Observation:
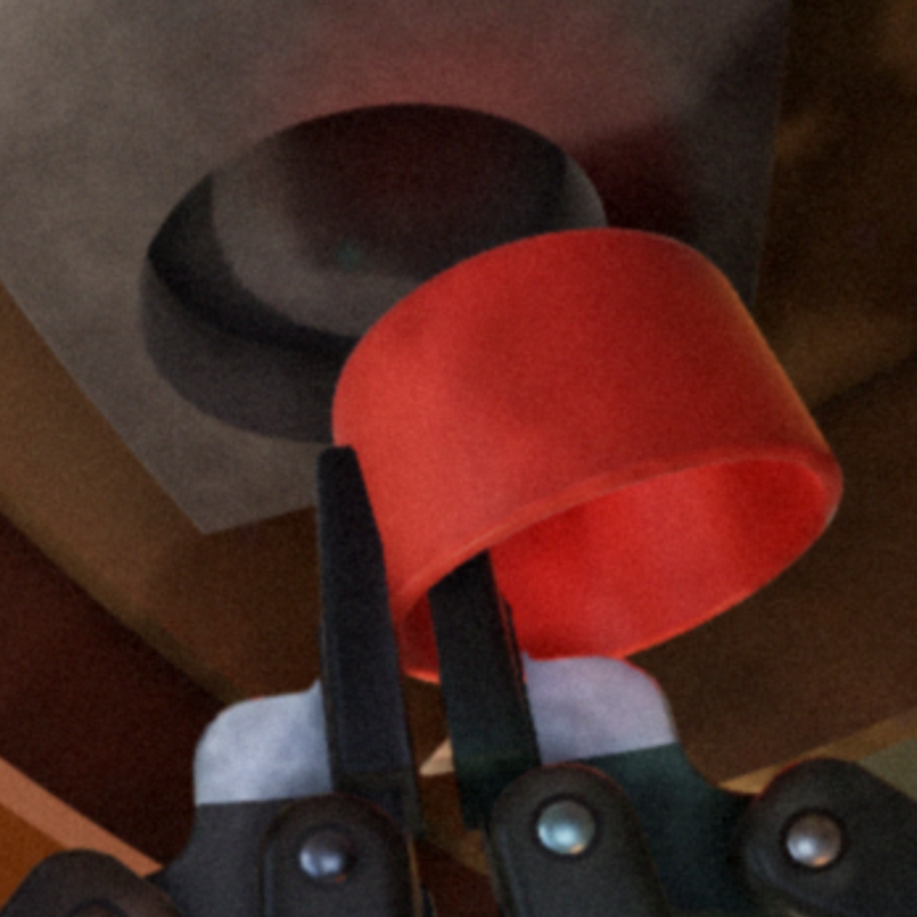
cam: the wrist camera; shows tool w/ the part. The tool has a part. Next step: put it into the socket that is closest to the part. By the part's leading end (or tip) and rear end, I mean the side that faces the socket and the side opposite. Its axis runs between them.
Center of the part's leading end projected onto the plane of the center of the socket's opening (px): (517, 323)
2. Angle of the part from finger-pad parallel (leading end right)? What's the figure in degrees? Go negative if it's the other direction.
-7
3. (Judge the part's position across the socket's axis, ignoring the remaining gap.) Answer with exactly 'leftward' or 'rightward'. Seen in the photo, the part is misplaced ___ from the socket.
rightward
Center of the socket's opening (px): (380, 303)
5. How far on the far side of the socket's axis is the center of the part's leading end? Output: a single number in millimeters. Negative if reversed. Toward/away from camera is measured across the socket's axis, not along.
+11.8
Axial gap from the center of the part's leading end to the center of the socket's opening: 7.5 mm
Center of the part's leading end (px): (535, 368)
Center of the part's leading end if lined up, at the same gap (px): (392, 352)
